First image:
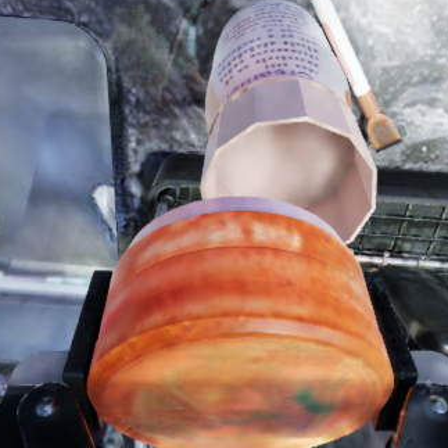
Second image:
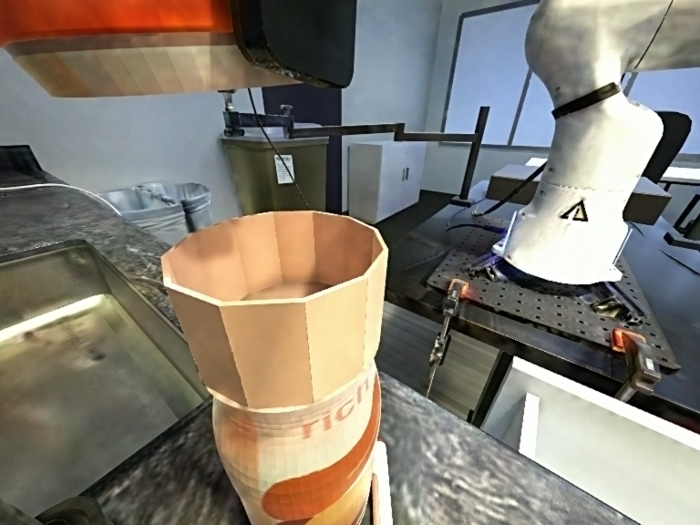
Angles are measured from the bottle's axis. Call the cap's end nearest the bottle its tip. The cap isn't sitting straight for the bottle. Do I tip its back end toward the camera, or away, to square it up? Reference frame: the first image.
Toward
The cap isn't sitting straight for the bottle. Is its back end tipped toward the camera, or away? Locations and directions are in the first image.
Away
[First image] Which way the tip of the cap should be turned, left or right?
It should be turned to the right.
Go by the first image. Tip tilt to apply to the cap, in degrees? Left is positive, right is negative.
-2°
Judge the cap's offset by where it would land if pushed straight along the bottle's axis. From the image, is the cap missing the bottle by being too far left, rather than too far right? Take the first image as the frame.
Yes
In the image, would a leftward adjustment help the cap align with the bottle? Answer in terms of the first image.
No
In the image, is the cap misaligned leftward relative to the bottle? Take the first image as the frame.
Yes
